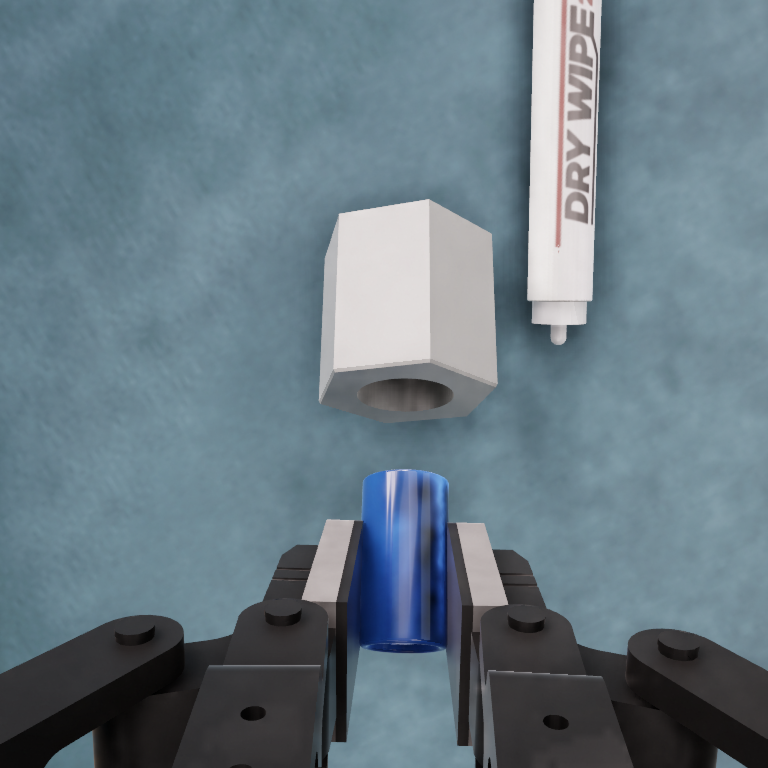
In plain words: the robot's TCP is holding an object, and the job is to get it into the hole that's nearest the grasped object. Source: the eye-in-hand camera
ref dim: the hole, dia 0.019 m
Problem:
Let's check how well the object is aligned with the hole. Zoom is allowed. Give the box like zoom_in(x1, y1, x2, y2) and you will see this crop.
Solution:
zoom_in(220, 370, 610, 760)
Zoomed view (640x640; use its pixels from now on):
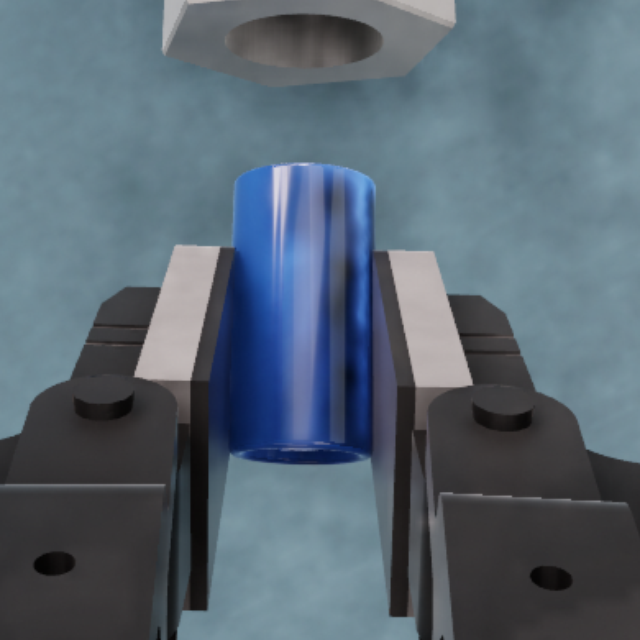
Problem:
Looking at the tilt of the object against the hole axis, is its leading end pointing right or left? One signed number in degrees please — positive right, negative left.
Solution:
+1
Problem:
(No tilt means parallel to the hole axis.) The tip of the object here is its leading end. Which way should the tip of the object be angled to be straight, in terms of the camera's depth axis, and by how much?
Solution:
Toward the camera, 4°
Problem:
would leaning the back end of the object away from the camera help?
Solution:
yes
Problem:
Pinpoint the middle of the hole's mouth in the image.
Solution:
(304, 42)
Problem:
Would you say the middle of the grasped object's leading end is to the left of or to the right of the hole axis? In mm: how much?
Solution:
right, 0.1 mm
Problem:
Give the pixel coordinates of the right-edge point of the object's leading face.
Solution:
(375, 185)
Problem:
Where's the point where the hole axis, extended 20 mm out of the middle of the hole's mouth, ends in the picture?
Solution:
(303, 207)
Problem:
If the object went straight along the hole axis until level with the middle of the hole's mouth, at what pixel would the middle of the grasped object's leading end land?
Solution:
(305, 44)
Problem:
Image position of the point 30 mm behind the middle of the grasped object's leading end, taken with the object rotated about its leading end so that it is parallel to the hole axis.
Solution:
(303, 456)
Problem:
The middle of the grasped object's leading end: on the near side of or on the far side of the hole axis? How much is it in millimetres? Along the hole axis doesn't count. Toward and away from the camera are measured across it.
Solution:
far side, 0.5 mm
